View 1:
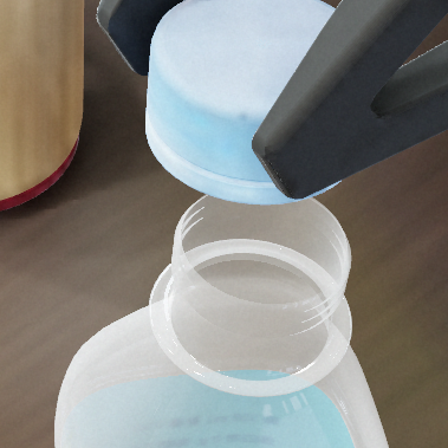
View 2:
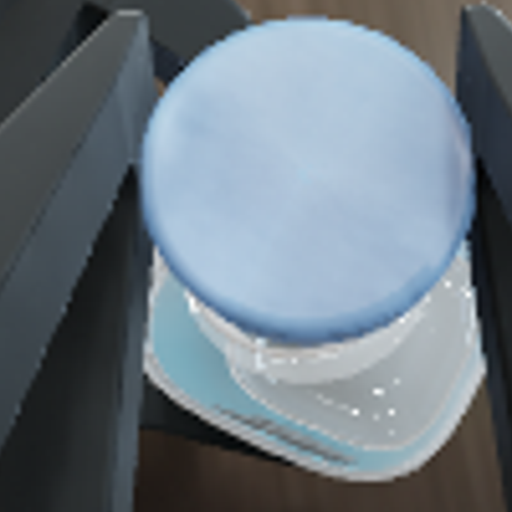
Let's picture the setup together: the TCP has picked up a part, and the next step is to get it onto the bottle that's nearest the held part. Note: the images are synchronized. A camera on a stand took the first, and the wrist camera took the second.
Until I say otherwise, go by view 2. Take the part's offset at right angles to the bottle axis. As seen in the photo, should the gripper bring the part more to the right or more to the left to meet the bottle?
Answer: It should bring it more to the left.

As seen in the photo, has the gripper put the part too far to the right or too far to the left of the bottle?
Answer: It has put it too far to the right.

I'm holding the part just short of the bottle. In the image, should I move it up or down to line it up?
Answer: down

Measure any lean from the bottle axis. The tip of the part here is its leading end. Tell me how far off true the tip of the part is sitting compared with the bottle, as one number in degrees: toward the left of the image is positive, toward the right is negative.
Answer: 4°

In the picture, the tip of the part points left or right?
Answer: left

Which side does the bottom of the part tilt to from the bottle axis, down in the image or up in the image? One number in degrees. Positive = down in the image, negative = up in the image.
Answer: 0

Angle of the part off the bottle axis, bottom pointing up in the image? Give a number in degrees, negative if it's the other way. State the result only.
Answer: 0

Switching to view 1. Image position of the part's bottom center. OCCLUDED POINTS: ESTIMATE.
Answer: (253,135)

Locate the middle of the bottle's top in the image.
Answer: (264,243)

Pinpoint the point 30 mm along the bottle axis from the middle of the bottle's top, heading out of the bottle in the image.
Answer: (294,92)

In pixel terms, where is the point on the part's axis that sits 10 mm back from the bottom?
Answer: (259,78)

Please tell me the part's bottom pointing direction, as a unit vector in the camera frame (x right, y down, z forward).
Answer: [-0.10, 0.69, 0.71]

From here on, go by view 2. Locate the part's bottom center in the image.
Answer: (310,199)

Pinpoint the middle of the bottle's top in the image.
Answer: (292,247)

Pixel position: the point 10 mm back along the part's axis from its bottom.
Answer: (308,182)

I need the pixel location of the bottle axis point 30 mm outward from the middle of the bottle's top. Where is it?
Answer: (259,209)

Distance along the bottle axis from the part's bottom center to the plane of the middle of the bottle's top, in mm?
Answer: 20.2 mm

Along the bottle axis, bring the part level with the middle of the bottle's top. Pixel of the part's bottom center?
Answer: (325,226)

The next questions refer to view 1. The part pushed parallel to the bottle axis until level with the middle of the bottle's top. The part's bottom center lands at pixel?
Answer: (235,234)
